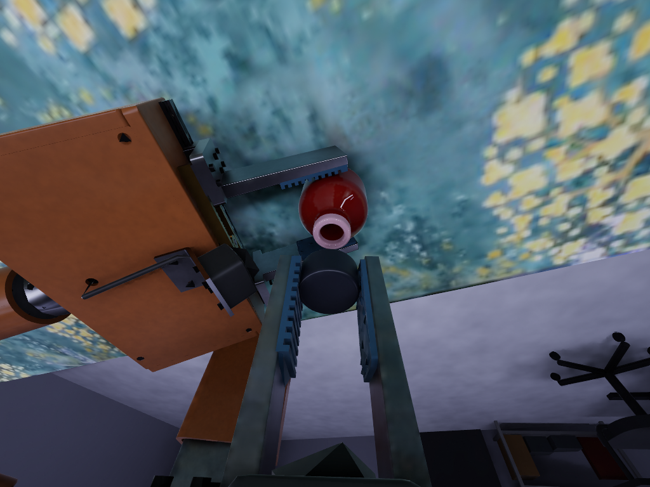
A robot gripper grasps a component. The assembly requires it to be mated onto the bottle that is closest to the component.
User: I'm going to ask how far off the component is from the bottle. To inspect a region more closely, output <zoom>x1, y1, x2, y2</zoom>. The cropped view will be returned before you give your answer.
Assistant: <zoom>240, 170, 410, 340</zoom>
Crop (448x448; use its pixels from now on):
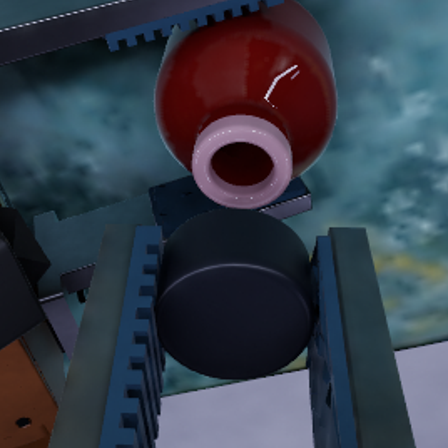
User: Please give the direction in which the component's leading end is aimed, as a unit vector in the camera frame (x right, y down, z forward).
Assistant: [0.03, -0.53, 0.85]
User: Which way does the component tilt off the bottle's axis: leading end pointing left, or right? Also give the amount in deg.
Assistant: Left, 1 deg
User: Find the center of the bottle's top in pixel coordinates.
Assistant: [241, 172]
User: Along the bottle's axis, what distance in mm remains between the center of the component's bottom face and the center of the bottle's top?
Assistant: 32.7 mm
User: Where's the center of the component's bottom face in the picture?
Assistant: [234, 269]
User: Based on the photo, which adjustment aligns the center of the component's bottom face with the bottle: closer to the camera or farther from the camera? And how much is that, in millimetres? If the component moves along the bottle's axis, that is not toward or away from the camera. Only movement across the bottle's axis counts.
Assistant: Farther, 3.1 mm
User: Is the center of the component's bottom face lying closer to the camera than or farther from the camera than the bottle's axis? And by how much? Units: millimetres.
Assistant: Closer, 3.1 mm
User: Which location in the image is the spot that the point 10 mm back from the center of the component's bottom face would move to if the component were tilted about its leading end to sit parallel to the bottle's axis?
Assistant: [232, 314]
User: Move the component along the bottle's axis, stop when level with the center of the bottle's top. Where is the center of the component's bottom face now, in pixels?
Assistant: [241, 160]
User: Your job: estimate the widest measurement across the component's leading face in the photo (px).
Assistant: 150 px
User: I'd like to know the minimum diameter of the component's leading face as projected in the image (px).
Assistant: 118 px
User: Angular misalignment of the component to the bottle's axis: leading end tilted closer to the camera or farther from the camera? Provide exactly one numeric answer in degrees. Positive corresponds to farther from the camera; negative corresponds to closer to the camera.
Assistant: 6
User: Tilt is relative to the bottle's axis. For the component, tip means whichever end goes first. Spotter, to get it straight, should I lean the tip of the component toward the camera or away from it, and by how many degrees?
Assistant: Toward the camera, 6°
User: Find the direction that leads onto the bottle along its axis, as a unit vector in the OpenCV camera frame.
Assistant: [0.06, -0.62, 0.78]
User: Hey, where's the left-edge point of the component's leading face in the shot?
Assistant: [159, 266]
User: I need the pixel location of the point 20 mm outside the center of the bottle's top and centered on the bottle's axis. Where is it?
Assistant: [237, 234]
